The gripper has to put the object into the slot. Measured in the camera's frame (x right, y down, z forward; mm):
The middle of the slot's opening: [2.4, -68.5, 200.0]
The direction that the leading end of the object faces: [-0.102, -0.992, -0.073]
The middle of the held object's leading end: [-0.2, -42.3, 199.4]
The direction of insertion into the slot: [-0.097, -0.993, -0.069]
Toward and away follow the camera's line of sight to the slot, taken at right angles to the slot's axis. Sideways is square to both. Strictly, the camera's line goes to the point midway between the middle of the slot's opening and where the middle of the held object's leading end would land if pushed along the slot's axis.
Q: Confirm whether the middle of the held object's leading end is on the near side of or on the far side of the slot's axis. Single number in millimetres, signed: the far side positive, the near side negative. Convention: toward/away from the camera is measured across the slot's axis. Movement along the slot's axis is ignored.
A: -2.5
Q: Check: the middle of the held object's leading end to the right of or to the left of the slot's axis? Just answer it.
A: left
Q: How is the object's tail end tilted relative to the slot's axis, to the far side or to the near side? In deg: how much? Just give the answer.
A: 0°
